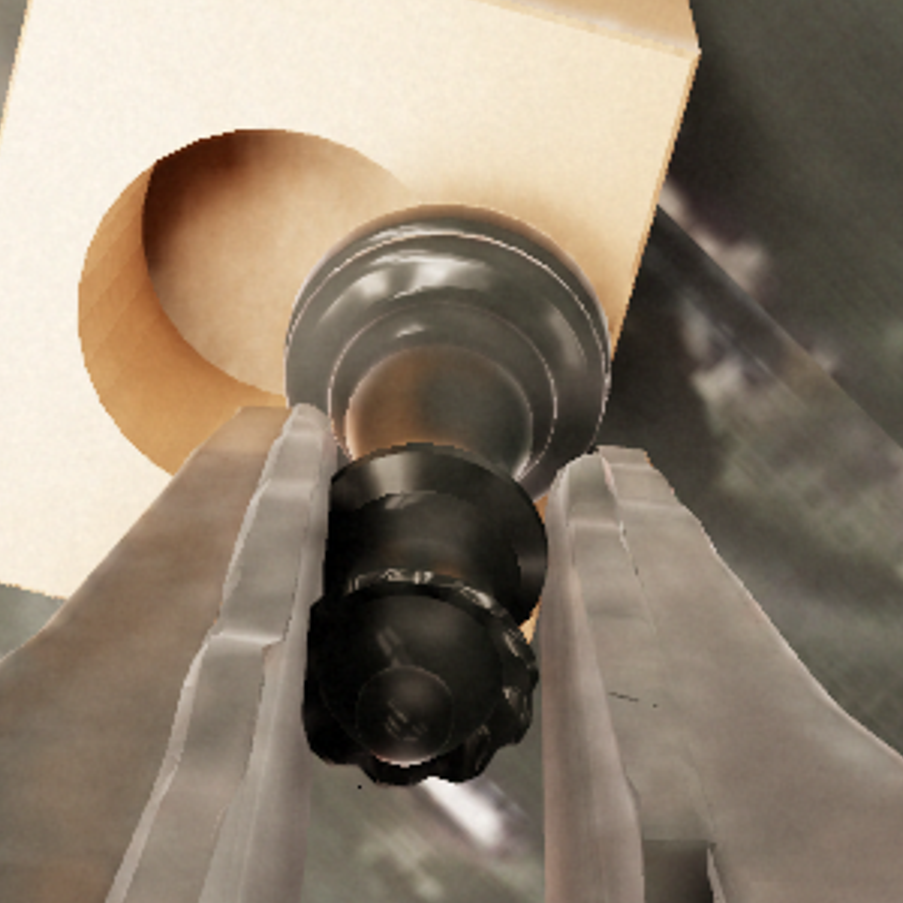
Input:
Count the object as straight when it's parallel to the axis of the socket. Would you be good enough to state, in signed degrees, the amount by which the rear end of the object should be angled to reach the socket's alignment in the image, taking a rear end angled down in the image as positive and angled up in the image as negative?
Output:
-12°
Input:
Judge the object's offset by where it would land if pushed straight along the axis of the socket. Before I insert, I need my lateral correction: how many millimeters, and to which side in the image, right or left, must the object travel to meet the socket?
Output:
11.0 mm, left
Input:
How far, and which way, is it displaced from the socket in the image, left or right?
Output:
11.0 mm right
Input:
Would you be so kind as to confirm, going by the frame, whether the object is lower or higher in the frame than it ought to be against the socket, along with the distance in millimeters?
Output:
Lower, 1.0 mm
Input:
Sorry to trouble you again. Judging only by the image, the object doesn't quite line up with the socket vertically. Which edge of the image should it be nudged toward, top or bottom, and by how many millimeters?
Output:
Top, 1.0 mm
